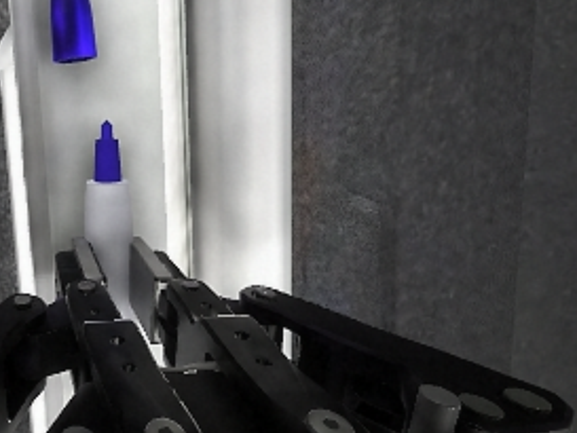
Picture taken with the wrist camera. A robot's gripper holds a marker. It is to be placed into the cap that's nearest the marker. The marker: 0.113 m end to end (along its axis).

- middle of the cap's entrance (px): (75, 60)
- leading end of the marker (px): (106, 119)
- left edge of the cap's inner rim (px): (58, 62)
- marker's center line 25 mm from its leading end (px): (107, 189)
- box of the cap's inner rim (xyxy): [58, 57, 92, 63]
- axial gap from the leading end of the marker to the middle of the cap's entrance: 22 mm
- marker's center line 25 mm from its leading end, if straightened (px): (112, 188)
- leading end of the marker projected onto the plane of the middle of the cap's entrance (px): (101, 57)

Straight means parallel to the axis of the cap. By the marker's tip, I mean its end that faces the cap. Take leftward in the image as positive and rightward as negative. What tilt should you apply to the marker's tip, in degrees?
4°

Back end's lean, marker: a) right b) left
b

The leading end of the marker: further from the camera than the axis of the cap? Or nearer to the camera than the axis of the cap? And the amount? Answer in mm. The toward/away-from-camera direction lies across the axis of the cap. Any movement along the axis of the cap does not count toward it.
Can't tell exactly from this view: probably between 11 mm nearer and 14 mm further. A closer look or another angle would help.
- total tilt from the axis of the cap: 4 deg
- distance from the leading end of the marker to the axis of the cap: 9 mm
